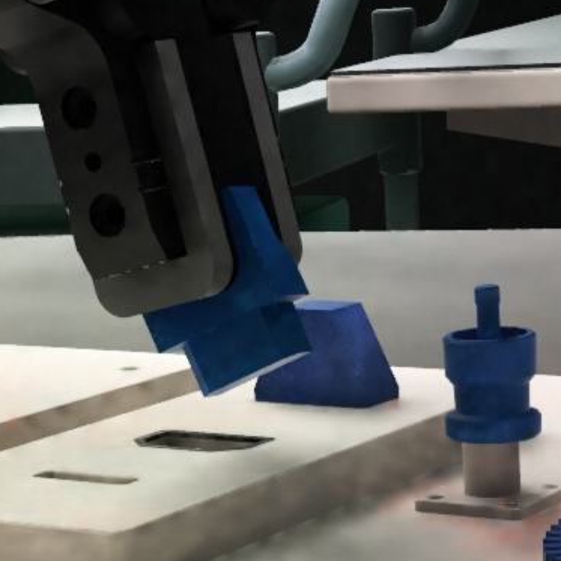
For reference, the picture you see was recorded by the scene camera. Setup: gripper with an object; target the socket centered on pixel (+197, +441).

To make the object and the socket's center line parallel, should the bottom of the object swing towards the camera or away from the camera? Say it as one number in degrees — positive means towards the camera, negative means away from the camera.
-15
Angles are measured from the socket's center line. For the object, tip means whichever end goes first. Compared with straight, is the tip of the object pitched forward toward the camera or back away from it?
The tip is pitched forward toward the camera.
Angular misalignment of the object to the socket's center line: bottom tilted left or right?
right
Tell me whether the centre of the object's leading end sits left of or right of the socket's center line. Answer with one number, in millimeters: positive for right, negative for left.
9.3
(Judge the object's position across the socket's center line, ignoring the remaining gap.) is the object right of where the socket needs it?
yes
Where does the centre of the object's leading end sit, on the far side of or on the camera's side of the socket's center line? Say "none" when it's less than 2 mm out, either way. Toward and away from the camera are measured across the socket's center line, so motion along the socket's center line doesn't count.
camera's side
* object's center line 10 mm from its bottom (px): x=229, y=314
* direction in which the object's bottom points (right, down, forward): [0.39, 0.91, -0.13]
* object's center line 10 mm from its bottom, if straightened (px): x=252, y=309
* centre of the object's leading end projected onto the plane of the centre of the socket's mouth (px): x=259, y=450
